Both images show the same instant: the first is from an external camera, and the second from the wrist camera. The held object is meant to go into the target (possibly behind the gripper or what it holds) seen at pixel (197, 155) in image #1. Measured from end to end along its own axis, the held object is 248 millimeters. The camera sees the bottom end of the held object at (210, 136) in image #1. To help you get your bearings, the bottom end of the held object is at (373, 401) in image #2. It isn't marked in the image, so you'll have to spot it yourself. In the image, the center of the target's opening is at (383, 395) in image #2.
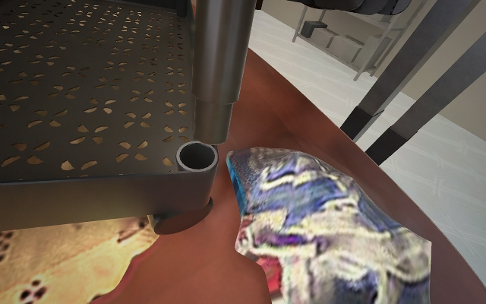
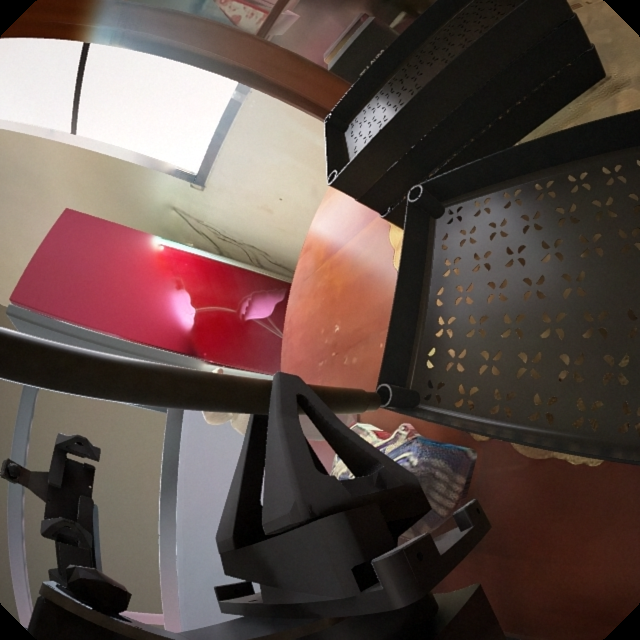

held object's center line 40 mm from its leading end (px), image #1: (224, 20)
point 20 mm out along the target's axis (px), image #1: (199, 119)
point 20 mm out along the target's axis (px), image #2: (362, 392)
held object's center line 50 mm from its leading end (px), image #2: (324, 400)
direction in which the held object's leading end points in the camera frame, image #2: [0.69, 0.22, 0.69]
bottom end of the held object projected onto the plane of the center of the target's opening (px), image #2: (383, 402)
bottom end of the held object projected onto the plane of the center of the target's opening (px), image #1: (208, 152)

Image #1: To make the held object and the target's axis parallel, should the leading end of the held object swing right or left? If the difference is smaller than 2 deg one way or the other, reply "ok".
ok

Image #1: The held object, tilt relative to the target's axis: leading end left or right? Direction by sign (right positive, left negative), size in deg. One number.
0

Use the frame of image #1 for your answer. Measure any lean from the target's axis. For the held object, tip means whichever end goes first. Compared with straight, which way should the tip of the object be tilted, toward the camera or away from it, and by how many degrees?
Away from the camera, 14°

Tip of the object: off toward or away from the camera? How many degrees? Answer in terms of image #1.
Toward, 14°

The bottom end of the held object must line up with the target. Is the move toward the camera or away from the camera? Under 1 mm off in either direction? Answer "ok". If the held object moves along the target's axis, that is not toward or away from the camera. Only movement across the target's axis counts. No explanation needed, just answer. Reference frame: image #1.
toward

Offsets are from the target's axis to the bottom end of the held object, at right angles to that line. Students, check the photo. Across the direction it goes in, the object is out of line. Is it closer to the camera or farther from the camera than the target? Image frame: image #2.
Closer

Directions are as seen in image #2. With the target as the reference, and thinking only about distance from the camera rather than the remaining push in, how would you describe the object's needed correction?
Further from the camera
